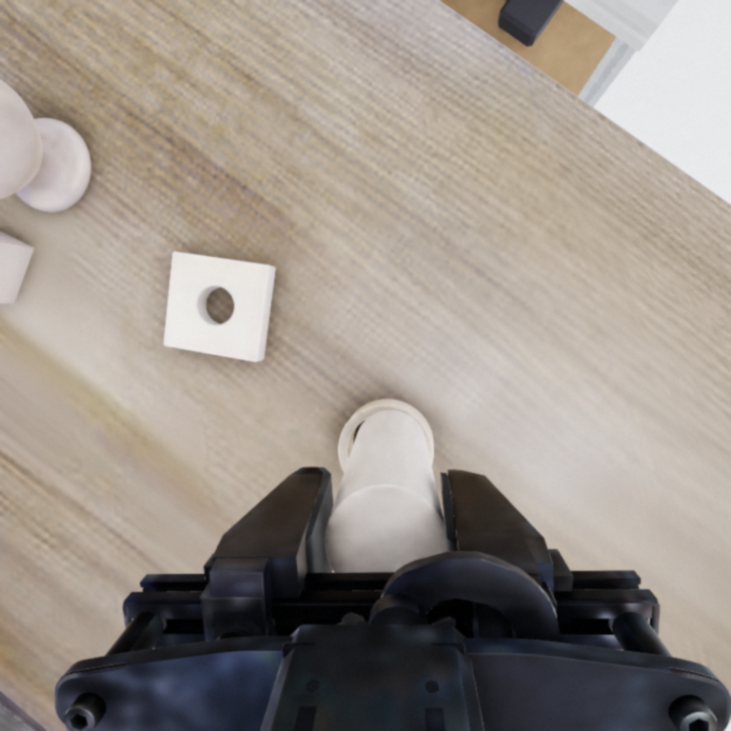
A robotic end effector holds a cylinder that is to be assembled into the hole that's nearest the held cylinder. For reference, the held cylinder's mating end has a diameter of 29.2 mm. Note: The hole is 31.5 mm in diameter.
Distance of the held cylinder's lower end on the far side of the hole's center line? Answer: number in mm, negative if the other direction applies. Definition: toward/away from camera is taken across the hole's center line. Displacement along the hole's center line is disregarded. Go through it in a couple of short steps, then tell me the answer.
Leading end at [390, 444], hole at [384, 452]
Gap along the axis ≈ 3.4 mm
Pushed straight in, it lands at [391, 442]
Its miss has a component of 11.8 px nearer to the camera
Scale that way ≈ 2.29 px/mm
Offset = 11.8 / 2.29 = 5.2 mm
Final answer: -5.2

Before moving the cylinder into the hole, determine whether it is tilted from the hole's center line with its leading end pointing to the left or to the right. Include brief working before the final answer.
Leading end at [390, 444]
50 mm back along its center line: [387, 486]
If it were straight, that would be at [376, 485]
The difference has a component of 11.2 px to the right
At about 3.19 px/mm, that's 11.2 / 3.19 = 3.5 mm
Its tail end leans asin(3.5 / 50) = 4° that way, so its leading end points to the left
Final answer: Left
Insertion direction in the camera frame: [0.14, -0.10, 0.98]
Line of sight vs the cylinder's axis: 15 deg
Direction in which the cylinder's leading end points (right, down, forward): [0.07, -0.11, 0.99]
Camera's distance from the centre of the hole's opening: 21.2 cm
